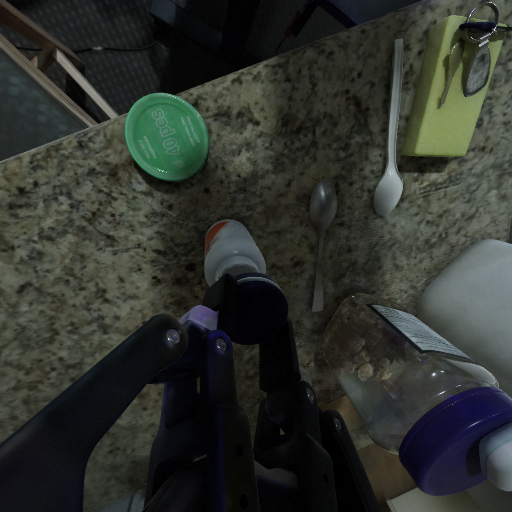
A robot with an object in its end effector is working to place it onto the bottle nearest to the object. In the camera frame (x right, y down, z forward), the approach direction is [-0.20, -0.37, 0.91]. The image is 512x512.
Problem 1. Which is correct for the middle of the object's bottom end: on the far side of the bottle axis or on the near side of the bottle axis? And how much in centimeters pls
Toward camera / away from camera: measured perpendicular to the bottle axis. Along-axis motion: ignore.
Near side, 0.66 cm
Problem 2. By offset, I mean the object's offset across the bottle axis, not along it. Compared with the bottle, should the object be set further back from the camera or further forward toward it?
Further back
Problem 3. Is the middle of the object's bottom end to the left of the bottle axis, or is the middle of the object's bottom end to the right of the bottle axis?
Right
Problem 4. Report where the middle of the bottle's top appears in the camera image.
x=239, y=284
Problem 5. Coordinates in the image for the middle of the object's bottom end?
x=249, y=302
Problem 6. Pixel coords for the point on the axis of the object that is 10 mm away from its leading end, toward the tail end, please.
x=252, y=312
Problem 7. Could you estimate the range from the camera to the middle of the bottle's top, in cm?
17.2 cm
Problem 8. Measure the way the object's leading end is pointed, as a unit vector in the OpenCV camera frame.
[-0.20, -0.38, 0.91]
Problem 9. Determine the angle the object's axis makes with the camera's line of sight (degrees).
35 deg
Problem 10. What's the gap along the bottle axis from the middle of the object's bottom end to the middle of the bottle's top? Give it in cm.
3.44 cm
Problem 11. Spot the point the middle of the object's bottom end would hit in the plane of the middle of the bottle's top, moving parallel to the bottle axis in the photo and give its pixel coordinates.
x=241, y=275
